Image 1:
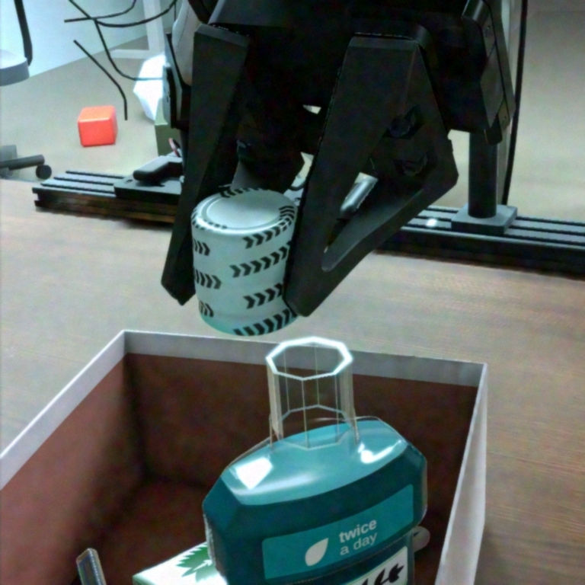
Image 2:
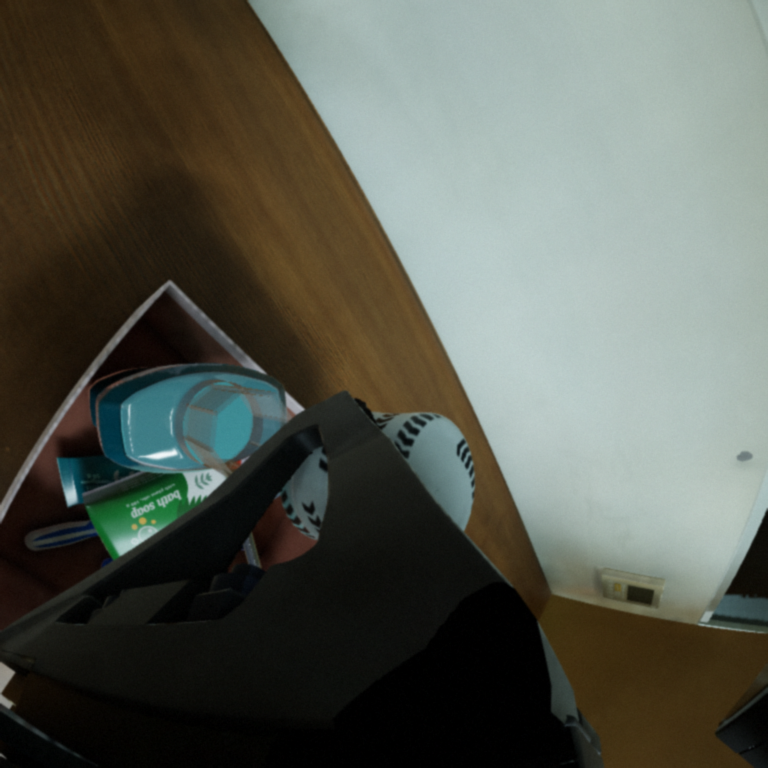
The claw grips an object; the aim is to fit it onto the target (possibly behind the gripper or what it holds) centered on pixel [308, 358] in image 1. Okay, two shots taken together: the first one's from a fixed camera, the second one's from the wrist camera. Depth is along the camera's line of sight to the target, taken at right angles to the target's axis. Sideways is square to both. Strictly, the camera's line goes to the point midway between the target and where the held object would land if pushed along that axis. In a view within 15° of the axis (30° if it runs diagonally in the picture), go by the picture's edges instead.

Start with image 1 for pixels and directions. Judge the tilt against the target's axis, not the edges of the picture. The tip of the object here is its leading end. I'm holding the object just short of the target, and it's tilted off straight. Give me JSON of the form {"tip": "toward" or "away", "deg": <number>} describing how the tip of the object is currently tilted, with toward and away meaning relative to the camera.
{"tip": "away", "deg": 7}
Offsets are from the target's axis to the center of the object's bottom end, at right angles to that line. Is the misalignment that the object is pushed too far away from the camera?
Yes
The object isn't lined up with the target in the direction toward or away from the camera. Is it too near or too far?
Too far
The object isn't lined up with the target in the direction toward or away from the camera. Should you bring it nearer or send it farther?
Nearer
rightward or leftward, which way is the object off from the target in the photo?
leftward
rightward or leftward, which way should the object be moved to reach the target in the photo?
rightward
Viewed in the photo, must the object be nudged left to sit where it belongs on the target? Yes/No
No
